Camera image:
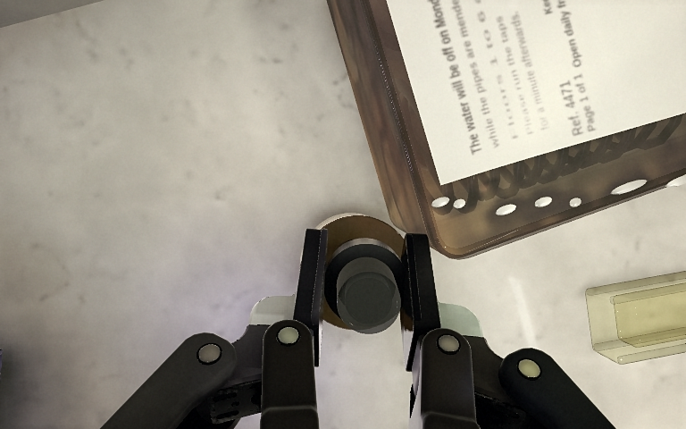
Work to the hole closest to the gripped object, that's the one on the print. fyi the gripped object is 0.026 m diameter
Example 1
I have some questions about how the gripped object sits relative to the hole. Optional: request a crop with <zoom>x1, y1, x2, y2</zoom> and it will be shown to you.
<zoom>280, 180, 440, 340</zoom>
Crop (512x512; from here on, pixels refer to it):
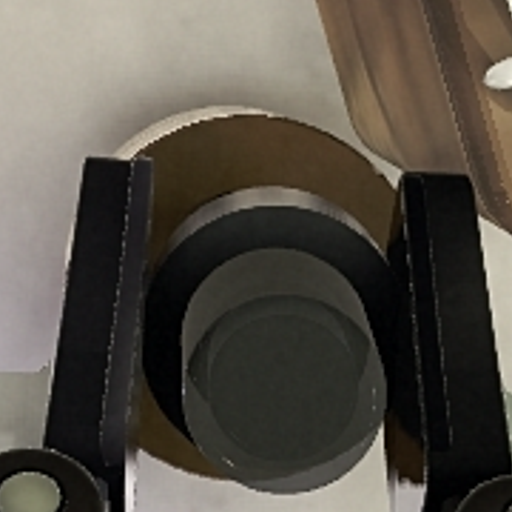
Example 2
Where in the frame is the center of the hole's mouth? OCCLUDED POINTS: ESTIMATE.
(248, 299)
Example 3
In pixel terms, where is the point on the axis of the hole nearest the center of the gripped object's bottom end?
(273, 335)
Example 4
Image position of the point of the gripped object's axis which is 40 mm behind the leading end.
(283, 397)
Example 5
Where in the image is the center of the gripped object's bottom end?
(270, 307)
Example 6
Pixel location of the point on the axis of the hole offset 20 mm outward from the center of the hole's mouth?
(268, 328)
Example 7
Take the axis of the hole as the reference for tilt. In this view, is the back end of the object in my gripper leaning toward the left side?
Yes
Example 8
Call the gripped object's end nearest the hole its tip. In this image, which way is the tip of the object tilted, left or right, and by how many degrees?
Right, 5 degrees
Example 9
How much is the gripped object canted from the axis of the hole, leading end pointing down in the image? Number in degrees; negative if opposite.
-1
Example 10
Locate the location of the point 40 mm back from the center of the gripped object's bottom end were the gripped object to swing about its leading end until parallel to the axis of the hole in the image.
(328, 385)
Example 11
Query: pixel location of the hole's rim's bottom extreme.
(248, 410)
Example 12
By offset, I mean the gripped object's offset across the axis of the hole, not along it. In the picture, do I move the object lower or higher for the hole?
Move it lower in the picture.
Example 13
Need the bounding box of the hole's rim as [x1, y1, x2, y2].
[138, 190, 358, 408]
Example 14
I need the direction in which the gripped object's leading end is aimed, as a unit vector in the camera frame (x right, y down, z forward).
[0.01, -0.06, 1.00]
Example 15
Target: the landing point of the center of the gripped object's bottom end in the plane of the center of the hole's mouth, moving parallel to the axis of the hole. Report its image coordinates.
(246, 275)
